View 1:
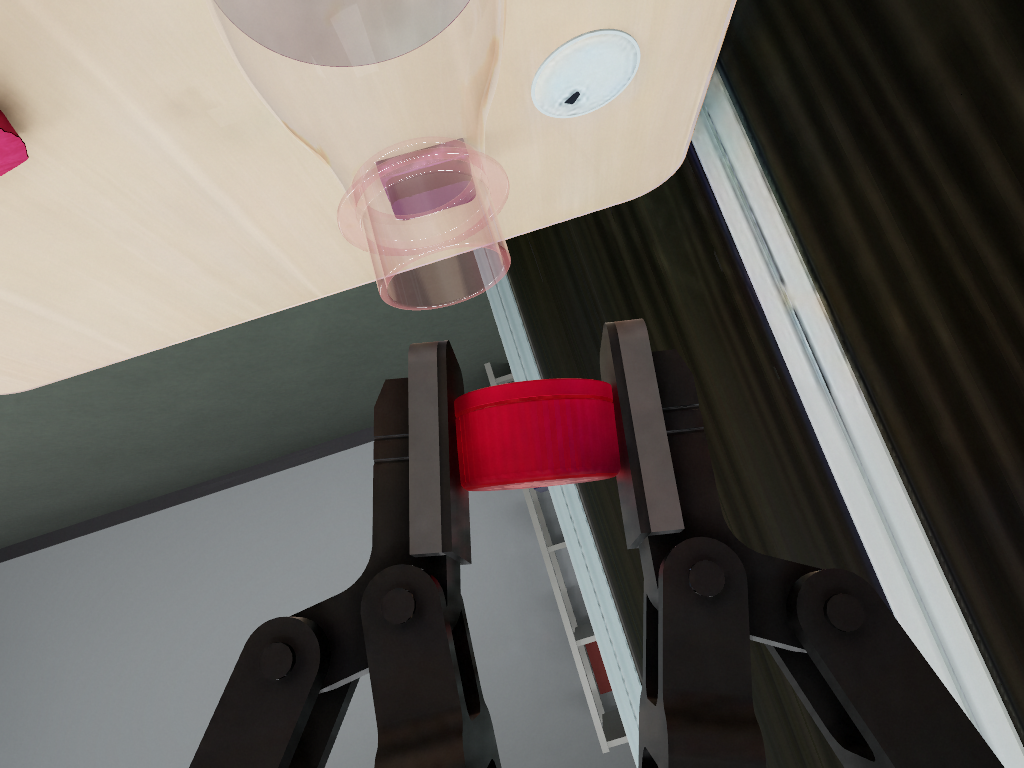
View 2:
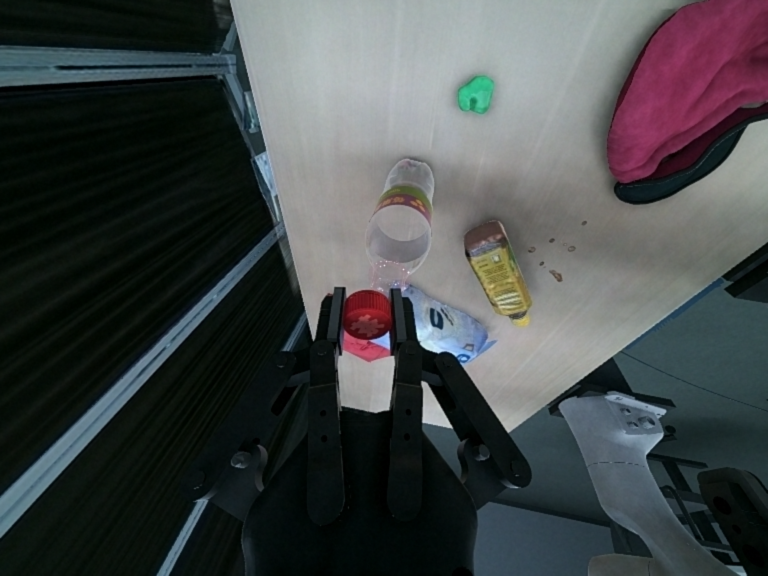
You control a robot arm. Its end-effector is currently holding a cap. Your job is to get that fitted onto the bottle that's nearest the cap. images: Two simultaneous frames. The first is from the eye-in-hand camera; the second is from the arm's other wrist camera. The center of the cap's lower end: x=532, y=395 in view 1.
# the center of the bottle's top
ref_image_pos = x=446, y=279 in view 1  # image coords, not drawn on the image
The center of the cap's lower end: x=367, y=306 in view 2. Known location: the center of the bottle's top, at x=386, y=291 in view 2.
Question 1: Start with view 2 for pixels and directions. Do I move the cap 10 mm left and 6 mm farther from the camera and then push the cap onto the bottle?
Not yet. That move goes the wrong way. Swing the cap's rear end 11 deg left and 4 deg farther from the camera, pivoting on its leading end. Shift the cap 10 mm right and 6 mm farther from the camera. Then push it straight on.

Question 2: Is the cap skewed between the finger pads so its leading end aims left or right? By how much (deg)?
0 deg
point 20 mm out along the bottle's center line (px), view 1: x=476, y=380
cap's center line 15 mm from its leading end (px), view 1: x=540, y=477
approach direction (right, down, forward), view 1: [-0.29, -0.92, 0.25]
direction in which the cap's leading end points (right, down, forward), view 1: [-0.09, -0.98, 0.20]
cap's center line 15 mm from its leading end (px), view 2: x=367, y=325
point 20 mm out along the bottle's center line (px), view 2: x=381, y=311
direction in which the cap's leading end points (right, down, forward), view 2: [-0.04, -0.66, 0.75]
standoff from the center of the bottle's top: 24 mm
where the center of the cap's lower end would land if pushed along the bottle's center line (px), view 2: x=374, y=281
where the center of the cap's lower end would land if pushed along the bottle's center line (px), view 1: x=495, y=281

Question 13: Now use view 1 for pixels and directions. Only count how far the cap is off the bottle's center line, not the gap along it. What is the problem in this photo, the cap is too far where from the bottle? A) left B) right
B

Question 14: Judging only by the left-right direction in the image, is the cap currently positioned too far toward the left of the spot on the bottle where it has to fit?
No
